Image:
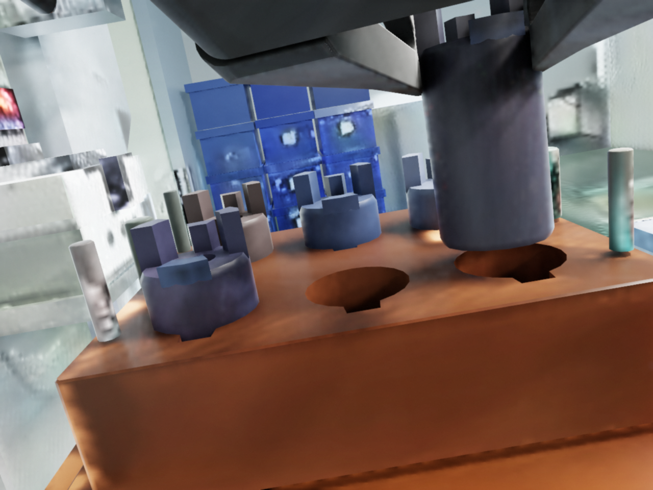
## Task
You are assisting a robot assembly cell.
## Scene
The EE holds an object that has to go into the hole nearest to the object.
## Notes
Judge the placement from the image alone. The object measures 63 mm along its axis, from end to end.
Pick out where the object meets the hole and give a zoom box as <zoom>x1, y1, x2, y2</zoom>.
<zoom>263, 0, 653, 390</zoom>
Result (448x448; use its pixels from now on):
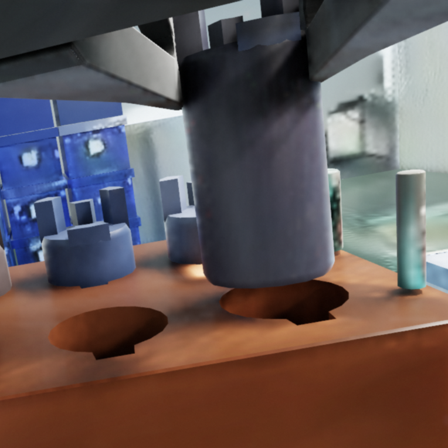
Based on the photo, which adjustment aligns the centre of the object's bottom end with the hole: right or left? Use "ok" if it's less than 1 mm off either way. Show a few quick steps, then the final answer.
Lower end at (267, 272), hole at (286, 299)
Gap along the axis ≈ 6.6 mm
Pushed straight in, it lands at (269, 298)
Its miss has a component of 17.1 px left
Scale that way ≈ 4.42 px/mm
Offset = 17.1 / 4.42 = 3.9 mm
So: right
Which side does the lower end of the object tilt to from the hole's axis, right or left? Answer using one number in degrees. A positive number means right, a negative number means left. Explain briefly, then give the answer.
Lower end at (267, 272)
50 mm back along its center line: (244, 53)
If it were straight, that would be at (249, 51)
The difference has a component of 5.8 px left
At about 4.87 px/mm, that's 5.8 / 4.87 = 1.2 mm
Its top leans asin(1.2 / 50) = 1° that way, so its lower end points right
So: 1
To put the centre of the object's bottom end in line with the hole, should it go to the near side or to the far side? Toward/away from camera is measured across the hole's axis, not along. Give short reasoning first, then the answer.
Lower end at (267, 272), hole at (286, 299)
Gap along the axis ≈ 6.6 mm
Pushed straight in, it lands at (269, 298)
Its miss has a component of 1.8 px to the far side
Scale that way ≈ 1.37 px/mm
Offset = 1.8 / 1.37 = 1.3 mm
So: near side
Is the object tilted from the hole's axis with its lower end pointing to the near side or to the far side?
near side
